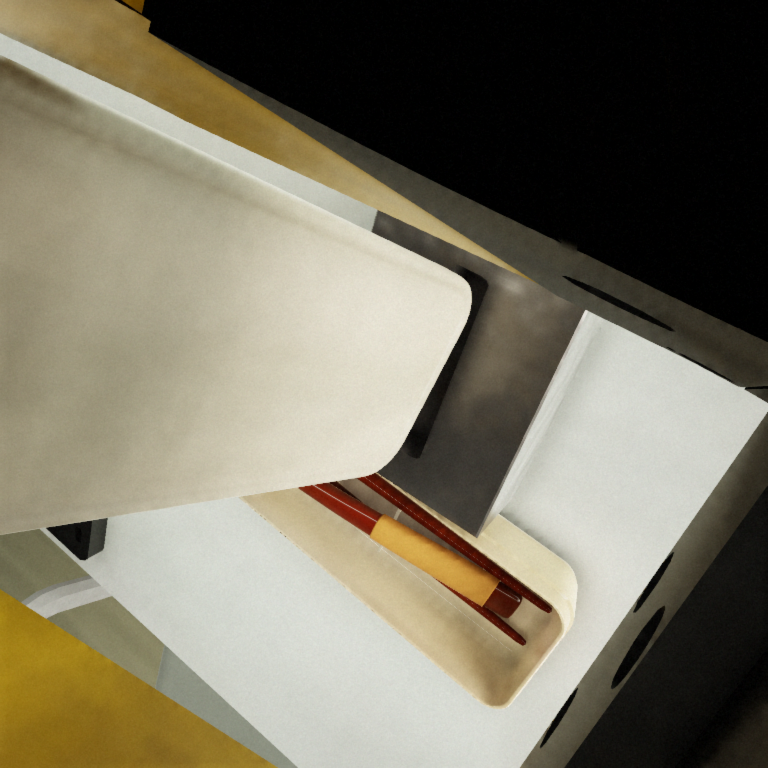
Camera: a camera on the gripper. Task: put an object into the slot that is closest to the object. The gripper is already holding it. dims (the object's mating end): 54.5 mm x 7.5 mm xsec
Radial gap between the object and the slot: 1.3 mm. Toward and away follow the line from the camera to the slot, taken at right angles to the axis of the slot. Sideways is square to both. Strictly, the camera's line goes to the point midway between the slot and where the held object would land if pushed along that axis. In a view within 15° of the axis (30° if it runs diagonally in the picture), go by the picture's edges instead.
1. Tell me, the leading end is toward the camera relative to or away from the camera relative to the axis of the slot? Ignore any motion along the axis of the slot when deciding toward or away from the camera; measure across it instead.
toward

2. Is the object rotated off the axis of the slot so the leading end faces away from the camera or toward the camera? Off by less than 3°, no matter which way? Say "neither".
away

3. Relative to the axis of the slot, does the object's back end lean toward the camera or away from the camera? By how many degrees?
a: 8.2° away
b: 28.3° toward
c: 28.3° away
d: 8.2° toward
d

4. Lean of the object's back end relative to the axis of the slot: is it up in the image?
yes

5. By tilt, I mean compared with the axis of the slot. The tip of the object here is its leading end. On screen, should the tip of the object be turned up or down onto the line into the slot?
up
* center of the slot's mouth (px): (436, 369)
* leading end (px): (424, 379)
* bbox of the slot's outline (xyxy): [390, 263, 490, 461]
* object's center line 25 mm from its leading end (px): (372, 373)
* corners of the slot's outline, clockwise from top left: (456, 263), (490, 279), (418, 461), (390, 443)
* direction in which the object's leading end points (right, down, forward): [0.52, 0.04, 0.85]
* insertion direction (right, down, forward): [0.52, -0.25, 0.82]
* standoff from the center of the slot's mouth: 9.9 mm
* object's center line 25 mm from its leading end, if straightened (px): (372, 406)
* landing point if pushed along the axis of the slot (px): (441, 370)
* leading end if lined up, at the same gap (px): (418, 377)
